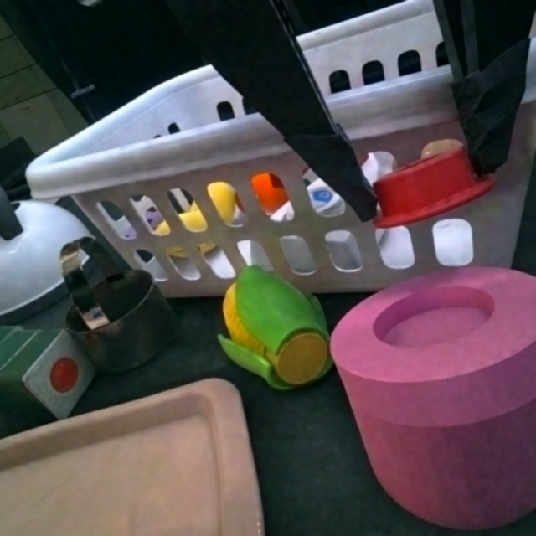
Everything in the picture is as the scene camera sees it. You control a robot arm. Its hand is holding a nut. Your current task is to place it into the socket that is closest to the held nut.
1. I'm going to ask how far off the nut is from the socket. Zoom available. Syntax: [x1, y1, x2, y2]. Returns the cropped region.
[216, 70, 536, 390]
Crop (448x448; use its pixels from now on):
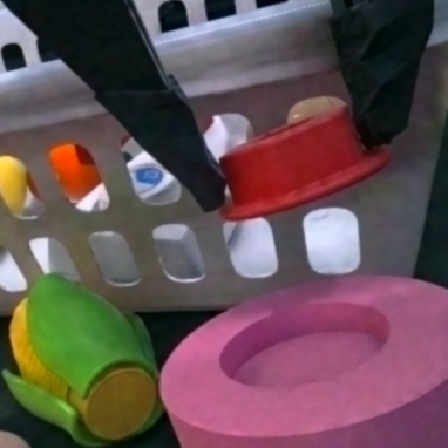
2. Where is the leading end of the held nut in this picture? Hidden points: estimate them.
[301, 189]
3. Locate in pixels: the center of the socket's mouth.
[299, 341]
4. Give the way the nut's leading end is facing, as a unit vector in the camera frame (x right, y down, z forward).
[0.39, 0.91, 0.16]
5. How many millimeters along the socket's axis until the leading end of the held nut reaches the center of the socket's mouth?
30 mm
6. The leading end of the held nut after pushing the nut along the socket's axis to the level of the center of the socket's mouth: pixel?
[341, 318]
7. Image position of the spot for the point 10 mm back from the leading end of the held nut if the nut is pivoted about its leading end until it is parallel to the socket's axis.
[287, 144]
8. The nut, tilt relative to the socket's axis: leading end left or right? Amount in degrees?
right, 2 degrees
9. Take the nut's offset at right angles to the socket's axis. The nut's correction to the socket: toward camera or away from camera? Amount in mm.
Toward camera, 6 mm.
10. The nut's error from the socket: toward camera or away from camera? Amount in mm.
Away from camera, 6 mm.
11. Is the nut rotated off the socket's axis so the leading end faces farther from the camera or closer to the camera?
closer
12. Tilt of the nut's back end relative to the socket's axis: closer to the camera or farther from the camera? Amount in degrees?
farther, 4 degrees
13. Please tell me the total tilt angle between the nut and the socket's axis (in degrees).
5 degrees
